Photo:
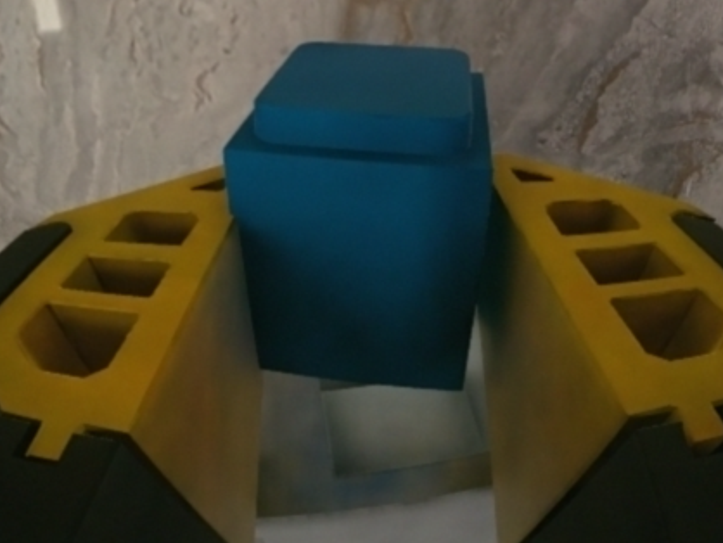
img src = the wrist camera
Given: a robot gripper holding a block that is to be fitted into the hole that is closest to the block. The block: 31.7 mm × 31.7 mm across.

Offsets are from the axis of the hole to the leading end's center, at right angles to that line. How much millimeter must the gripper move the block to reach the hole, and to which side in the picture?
8.0 mm to the right
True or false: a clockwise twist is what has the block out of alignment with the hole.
True
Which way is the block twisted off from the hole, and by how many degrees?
Clockwise, 17°
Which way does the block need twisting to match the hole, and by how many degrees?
Counterclockwise, 17°
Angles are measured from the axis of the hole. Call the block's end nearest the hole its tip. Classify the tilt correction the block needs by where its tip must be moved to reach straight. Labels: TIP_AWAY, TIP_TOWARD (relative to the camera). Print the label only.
TIP_AWAY
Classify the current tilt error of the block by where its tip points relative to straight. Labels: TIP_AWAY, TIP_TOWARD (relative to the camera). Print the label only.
TIP_TOWARD
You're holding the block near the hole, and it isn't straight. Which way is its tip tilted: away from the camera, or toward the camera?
toward
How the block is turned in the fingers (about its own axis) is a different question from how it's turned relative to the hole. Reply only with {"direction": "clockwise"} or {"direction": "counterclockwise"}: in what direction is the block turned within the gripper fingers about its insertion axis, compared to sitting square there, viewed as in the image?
{"direction": "clockwise"}
